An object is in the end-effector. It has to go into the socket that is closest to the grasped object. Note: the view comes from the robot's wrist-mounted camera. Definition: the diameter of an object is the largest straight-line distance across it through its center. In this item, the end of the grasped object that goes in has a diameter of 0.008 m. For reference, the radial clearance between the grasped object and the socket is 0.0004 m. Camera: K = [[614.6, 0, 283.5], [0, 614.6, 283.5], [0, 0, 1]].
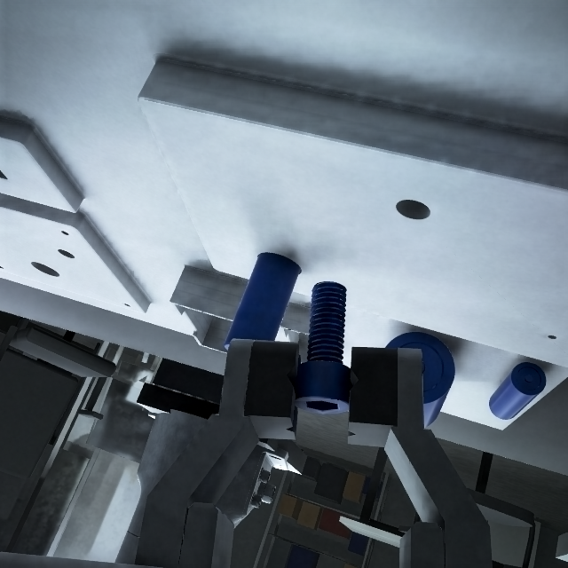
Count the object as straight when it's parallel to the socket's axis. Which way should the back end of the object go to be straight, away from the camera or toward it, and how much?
Away from the camera, 5 degrees.
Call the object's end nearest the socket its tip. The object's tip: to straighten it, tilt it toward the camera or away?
Toward, by 5°.
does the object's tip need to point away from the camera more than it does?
no
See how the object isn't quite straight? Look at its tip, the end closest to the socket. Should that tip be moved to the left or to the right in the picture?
Right
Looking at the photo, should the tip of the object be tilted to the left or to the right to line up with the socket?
To the right.
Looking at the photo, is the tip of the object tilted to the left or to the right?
To the left.
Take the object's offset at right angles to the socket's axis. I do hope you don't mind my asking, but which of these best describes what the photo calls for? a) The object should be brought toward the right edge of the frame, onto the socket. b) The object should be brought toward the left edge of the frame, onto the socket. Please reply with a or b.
a
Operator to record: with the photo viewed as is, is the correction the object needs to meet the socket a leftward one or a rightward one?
Rightward
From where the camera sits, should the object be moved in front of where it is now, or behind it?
behind
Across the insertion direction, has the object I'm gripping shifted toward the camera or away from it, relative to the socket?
It has shifted toward the camera.
